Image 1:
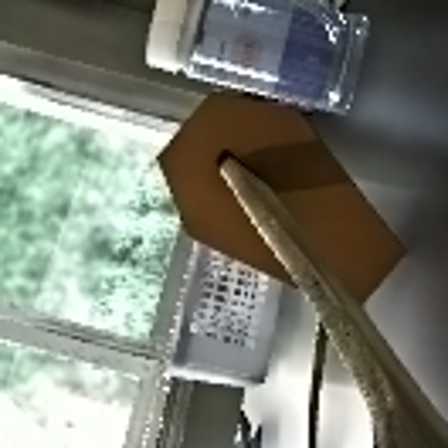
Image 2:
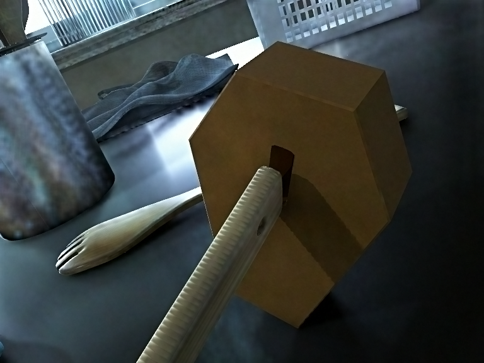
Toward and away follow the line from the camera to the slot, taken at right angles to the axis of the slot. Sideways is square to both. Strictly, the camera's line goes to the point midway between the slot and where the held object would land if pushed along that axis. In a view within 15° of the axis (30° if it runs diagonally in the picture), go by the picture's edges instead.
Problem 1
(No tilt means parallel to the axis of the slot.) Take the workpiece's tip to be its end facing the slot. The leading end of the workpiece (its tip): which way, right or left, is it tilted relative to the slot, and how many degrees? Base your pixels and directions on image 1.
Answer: Left, 11°
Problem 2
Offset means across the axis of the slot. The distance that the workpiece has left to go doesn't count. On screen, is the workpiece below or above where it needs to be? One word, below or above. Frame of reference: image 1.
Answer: below
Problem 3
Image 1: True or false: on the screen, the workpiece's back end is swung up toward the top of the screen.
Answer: False
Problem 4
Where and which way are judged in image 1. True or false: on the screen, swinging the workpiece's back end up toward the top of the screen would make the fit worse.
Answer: False
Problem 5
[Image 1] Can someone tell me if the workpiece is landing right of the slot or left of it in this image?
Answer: It's landing right of it.
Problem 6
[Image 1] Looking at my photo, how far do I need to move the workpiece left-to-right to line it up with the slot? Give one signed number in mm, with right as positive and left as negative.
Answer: -1.3 mm
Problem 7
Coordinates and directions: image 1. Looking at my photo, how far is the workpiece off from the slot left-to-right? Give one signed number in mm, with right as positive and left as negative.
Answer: +1.3 mm
